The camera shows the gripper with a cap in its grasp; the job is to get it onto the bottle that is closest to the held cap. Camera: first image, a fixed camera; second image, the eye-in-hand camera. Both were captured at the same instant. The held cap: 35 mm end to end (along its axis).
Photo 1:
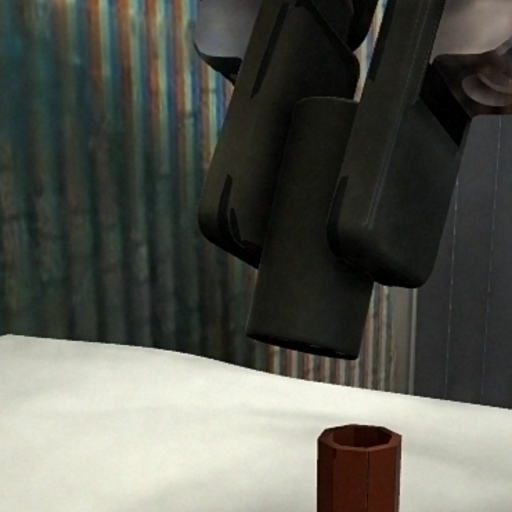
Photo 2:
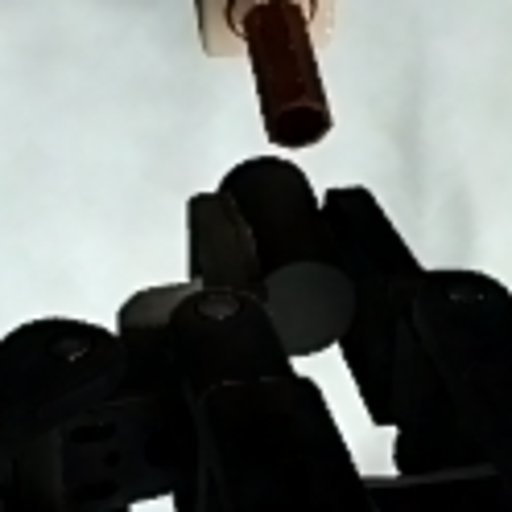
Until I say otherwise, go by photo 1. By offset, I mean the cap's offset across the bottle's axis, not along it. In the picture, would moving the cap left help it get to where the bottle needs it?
No
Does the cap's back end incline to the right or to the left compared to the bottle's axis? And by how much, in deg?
11.1 deg right
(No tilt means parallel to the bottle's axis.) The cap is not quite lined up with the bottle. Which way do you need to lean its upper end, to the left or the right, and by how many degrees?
To the left, 11.1°
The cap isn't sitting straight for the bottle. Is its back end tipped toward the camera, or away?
Away
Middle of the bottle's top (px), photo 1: (360, 437)
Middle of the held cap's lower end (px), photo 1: (301, 347)
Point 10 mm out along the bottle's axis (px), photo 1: (361, 372)
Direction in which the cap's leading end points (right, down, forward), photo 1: [-0.21, 0.98, -0.04]
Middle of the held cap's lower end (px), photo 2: (263, 199)
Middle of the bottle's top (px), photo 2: (298, 125)
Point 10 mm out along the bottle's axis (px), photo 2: (308, 166)
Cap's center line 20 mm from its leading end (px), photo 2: (284, 259)
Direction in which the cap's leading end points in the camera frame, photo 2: [0.01, -0.39, 0.92]
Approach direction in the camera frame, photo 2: [0.00, -0.70, 0.71]
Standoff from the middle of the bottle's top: 13.4 mm
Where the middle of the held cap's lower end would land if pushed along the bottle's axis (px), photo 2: (252, 143)
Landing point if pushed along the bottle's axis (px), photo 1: (300, 434)
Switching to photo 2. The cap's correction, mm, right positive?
8.7 mm
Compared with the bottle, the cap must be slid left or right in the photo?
Right
